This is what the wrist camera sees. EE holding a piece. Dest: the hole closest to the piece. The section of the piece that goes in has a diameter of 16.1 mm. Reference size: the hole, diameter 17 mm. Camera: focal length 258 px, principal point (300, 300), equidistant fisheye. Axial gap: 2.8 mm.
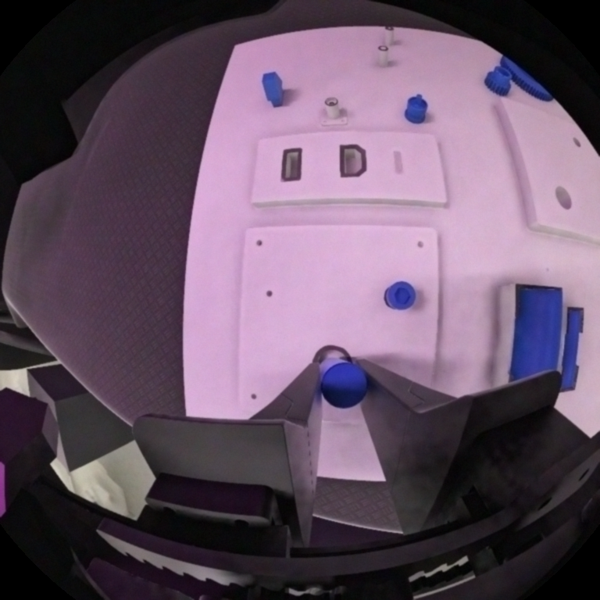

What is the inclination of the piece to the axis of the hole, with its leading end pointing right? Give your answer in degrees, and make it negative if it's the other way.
-10
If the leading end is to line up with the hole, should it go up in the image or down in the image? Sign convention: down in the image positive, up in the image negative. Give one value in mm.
-3
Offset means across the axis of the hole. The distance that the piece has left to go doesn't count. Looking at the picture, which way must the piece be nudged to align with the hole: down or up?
Up
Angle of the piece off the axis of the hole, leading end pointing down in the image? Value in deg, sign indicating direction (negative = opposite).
+9
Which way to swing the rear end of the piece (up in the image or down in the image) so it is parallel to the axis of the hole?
down
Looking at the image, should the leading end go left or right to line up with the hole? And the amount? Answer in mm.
left, 1 mm
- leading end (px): (332, 372)
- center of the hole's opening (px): (332, 365)
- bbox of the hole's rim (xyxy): [316, 349, 348, 380]
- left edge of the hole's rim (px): (316, 365)
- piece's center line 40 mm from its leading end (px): (341, 382)
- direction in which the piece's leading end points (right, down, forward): [0.05, 0.18, 0.98]
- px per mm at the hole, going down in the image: 1.8
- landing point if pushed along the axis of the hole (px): (333, 371)
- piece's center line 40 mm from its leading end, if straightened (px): (322, 397)
